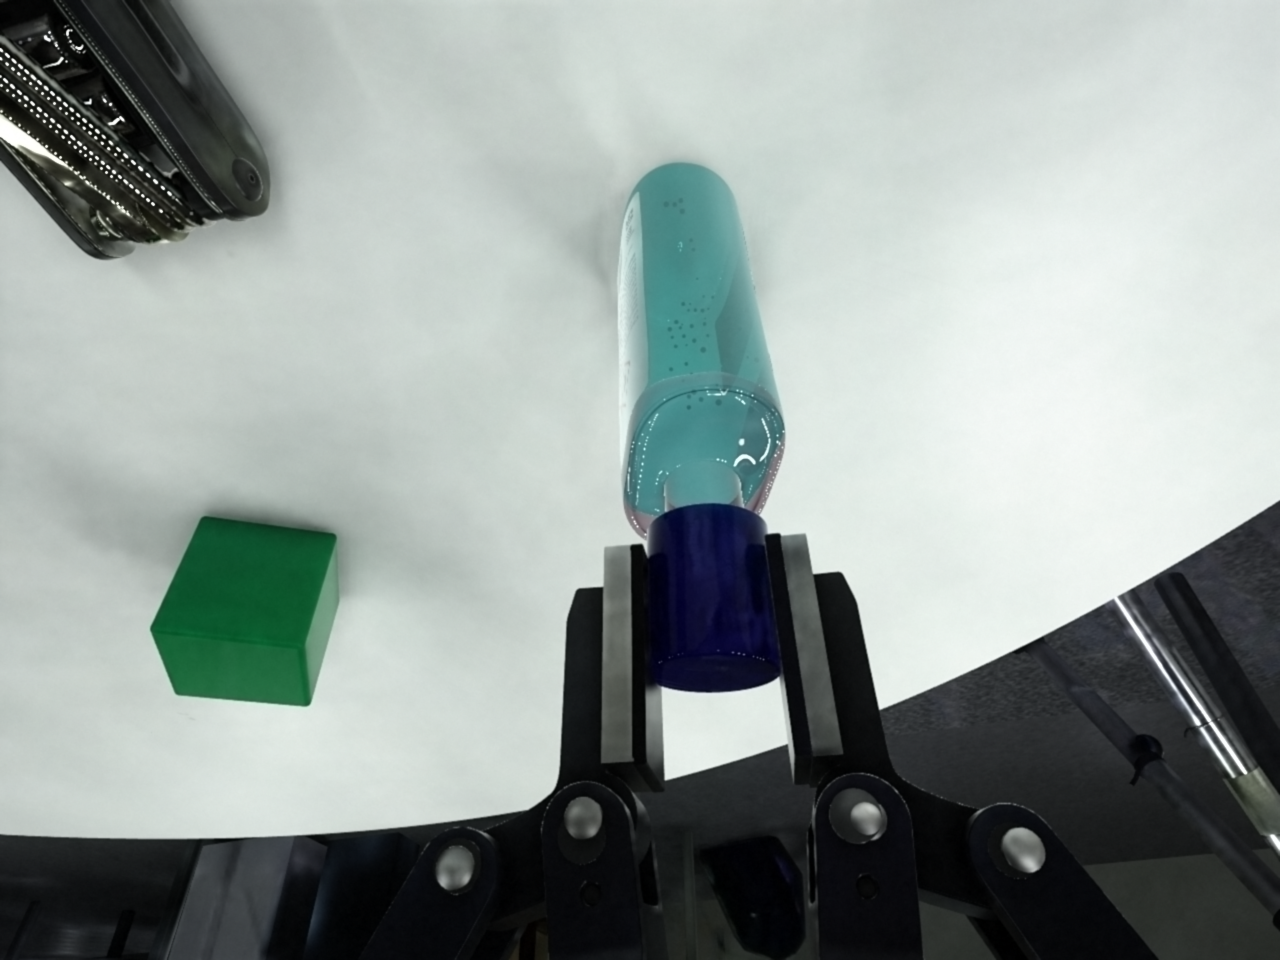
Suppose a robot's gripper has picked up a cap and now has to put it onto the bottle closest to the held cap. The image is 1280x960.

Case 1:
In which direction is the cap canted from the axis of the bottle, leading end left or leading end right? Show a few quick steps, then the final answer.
Leading end at [707, 531]
20 mm back along its center line: [711, 635]
If it were straight, that would be at [716, 625]
The difference has a component of 6.2 px left
At about 5.94 px/mm, that's 6.2 / 5.94 = 1.0 mm
Its back end leans asin(1.0 / 20) = 3° that way, so its leading end points right
So: Right

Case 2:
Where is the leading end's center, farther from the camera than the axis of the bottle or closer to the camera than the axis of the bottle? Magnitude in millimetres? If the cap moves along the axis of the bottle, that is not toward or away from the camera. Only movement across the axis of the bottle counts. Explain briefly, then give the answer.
Leading end at [707, 531], bottle at [701, 488]
Gap along the axis ≈ 12.4 mm
Pushed straight on, it lands at [701, 480]
Its miss has a component of 7.7 px closer to the camera
Scale that way ≈ 3.35 px/mm
Offset = 7.7 / 3.35 = 2.3 mm
So: 2.3 mm closer

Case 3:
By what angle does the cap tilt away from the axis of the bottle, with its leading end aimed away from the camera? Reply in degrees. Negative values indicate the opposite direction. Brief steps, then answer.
If it were straight, the cap would be seen about 52° from end-on
It's seen about 63° from end-on
Its back end leans 63 - 52 = 11° farther from the camera, so its leading end points closer to the camera
So: -11

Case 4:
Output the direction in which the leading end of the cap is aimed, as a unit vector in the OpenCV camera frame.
[0.01, -0.86, 0.51]

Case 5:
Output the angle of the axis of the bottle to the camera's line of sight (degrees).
49

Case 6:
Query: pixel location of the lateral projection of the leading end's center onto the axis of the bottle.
[706, 538]
